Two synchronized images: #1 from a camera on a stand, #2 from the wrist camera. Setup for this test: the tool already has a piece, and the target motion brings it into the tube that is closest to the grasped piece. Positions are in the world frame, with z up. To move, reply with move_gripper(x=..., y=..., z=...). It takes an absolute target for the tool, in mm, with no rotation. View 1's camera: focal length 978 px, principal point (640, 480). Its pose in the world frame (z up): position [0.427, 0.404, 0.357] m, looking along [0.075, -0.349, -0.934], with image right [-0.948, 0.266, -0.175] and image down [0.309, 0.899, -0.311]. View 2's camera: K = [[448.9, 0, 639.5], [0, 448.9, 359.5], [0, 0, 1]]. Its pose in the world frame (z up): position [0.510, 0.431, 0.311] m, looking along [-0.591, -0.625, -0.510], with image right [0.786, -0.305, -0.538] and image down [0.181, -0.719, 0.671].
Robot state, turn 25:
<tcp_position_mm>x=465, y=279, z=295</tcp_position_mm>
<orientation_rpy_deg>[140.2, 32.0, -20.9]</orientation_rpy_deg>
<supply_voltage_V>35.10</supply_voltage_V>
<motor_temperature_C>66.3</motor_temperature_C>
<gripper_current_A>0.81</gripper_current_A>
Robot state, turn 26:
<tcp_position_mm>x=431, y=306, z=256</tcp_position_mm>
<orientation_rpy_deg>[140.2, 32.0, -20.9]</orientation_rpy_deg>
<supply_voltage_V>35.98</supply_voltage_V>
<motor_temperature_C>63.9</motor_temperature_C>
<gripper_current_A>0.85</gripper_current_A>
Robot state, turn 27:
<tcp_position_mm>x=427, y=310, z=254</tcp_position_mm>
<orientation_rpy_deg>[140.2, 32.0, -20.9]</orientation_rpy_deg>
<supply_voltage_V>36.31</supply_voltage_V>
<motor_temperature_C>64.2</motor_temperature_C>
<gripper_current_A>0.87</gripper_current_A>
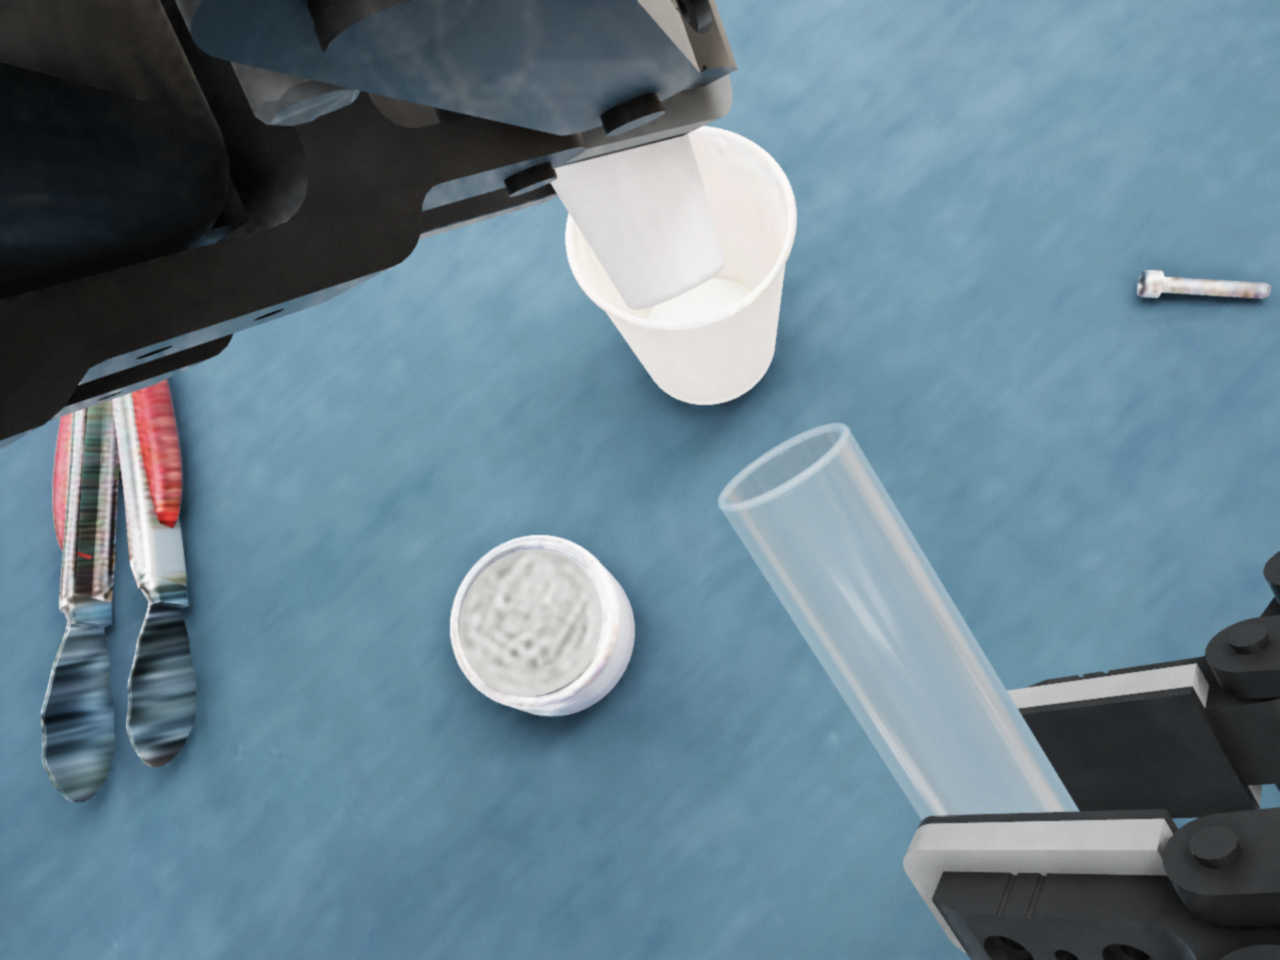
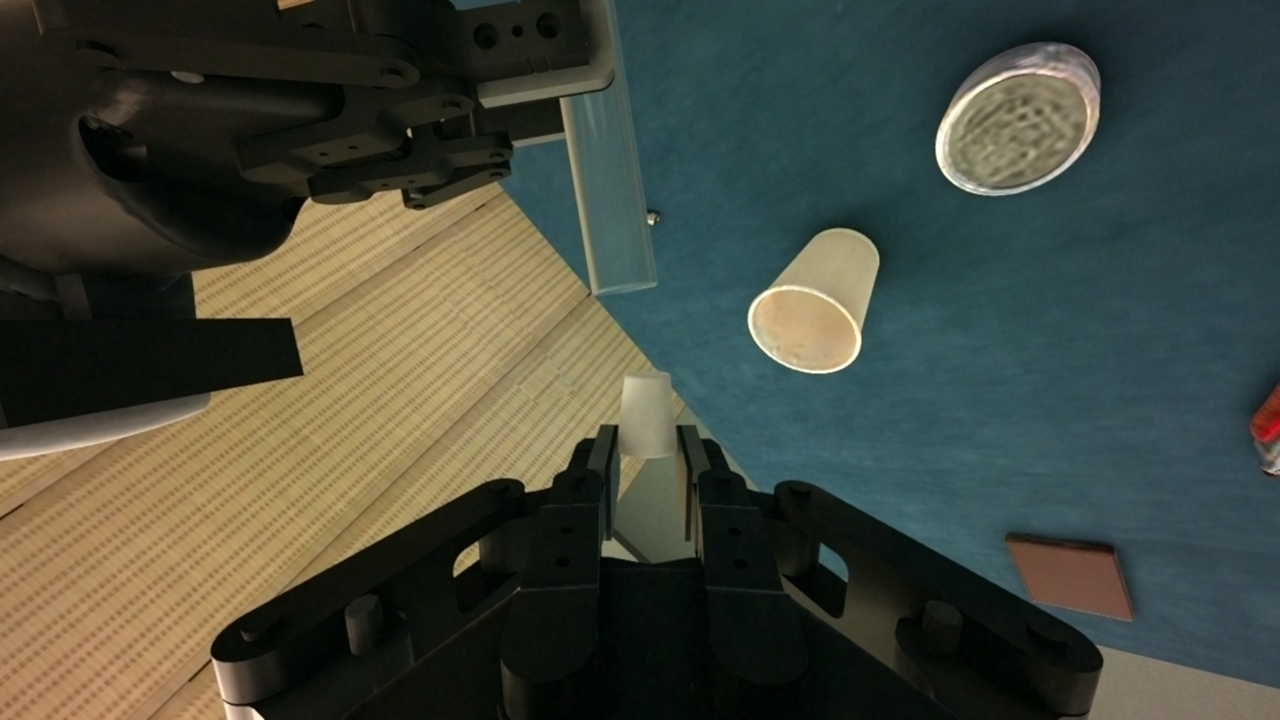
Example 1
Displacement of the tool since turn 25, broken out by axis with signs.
x=-38, y=31, z=-41

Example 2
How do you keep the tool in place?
move_gripper(x=427, y=310, z=254)

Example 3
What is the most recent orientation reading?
[140.2, 32.0, -20.9]
